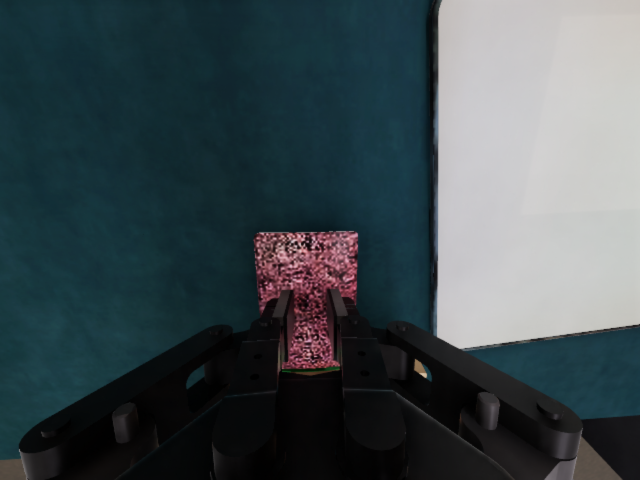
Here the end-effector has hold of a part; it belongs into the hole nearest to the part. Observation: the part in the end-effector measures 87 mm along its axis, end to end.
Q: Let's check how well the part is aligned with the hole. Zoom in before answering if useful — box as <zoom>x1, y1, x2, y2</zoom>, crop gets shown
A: <zoom>200, 200, 410, 410</zoom>
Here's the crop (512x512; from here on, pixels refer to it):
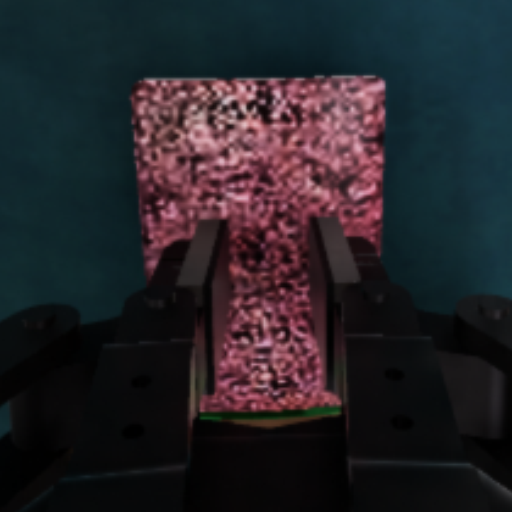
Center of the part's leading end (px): (266,407)
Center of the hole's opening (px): (264,411)
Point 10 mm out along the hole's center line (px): (263,380)
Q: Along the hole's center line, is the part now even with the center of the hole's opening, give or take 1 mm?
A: Yes
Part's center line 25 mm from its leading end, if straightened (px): (264,327)
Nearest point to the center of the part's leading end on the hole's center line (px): (264,409)
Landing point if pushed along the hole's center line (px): (266,409)
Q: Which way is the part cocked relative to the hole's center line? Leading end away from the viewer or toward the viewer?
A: Toward
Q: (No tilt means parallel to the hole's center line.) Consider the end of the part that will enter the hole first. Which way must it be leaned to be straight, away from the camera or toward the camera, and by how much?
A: Away from the camera, 3.5°
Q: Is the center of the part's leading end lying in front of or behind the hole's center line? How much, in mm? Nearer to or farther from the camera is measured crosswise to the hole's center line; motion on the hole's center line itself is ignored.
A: Behind, 0.6 mm
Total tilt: 3.5°
